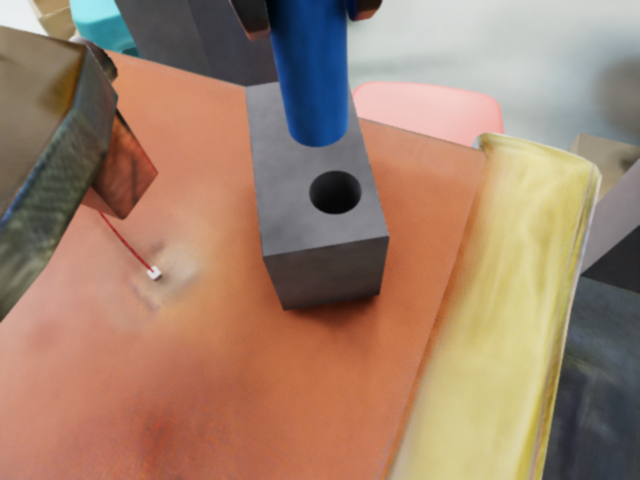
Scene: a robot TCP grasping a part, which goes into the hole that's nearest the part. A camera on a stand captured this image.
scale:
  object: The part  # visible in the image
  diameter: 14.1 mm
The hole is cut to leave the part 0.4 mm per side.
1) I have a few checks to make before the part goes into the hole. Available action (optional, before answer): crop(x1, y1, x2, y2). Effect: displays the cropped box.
crop(170, 0, 460, 290)
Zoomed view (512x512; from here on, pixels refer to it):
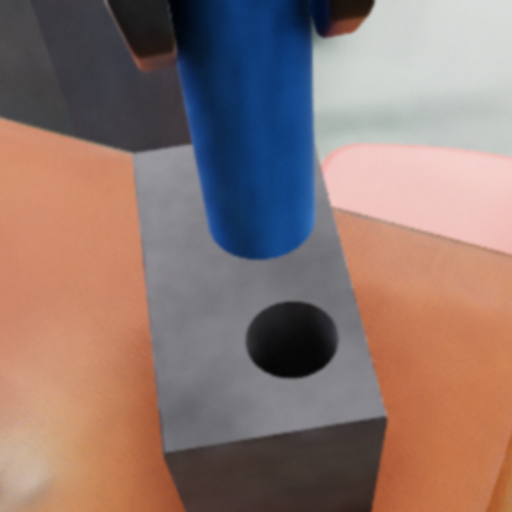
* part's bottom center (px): (262, 222)
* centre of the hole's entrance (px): (291, 338)
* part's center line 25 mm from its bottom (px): (244, 53)
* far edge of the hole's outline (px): (288, 301)
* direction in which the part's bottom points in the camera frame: [0.07, 0.48, 0.88]
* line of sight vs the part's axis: 43°
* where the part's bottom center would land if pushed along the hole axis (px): (271, 334)
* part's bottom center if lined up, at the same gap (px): (286, 227)
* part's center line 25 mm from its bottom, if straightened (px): (247, 55)
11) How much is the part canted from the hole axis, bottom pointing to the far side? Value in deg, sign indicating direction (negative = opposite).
-1
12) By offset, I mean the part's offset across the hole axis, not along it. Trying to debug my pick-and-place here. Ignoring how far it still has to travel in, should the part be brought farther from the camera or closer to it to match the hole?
Closer
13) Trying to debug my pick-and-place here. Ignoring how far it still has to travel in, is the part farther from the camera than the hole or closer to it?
Farther
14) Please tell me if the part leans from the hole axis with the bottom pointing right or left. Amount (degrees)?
right, 1°
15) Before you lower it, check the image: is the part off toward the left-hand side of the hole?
Yes
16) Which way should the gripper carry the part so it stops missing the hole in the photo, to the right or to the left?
It should carry it to the right.
